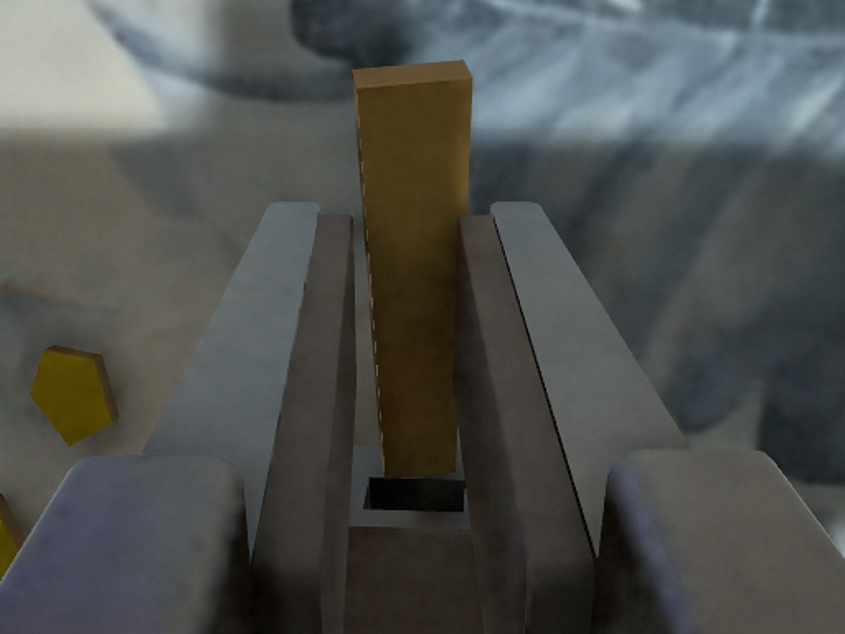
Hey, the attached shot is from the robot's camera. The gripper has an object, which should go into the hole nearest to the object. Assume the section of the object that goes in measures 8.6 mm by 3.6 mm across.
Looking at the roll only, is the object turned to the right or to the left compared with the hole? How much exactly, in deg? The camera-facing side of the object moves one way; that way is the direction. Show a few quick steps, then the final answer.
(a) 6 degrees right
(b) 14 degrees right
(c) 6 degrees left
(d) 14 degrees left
Across its leading end, its midline runs from x=382, y=469 to x=452, y=460
Matched to the hole, that would run from x=382, y=463 to x=453, y=466
So it's rolled about 14° to the right
Answer: b

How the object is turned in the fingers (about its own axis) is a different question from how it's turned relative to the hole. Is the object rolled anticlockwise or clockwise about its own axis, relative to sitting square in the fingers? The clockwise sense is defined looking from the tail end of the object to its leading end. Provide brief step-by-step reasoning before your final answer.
Across its leading end, its midline runs from x=382, y=469 to x=452, y=460
Square in the fingers, that would run from x=382, y=465 to x=453, y=464
So it's rolled about 8° anticlockwise
Answer: Anticlockwise

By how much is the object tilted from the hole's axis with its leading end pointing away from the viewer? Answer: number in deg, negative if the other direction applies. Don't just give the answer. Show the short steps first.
If it were straight, the object would be seen about 54° from end-on
It's seen about 43° from end-on
Its tail end leans 54 - 43 = 11° toward the viewer, so its leading end points away from the viewer
Answer: 11

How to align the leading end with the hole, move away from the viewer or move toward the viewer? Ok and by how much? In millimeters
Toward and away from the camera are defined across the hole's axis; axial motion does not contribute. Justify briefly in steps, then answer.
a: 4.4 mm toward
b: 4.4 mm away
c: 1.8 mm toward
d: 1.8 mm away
Leading end at x=417, y=465, hole at x=414, y=494
Gap along the axis ≈ 0.6 mm
Pushed straight in, it lands at x=418, y=469
Its miss has a component of 24.5 px away from the viewer
Scale that way ≈ 5.63 px/mm
Offset = 24.5 / 5.63 = 4.4 mm
Answer: a

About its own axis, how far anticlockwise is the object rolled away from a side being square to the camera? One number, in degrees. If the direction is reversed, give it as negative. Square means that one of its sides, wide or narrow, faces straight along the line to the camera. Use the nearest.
9
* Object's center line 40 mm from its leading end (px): x=414, y=141
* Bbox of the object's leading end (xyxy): [380, 448, 455, 481]
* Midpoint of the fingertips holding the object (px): x=404, y=301
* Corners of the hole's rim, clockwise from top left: x=369, y=477, x=465, y=480, x=463, y=512, x=362, y=509
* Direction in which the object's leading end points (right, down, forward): [0.01, 0.78, 0.62]
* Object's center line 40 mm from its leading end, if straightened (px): x=409, y=109
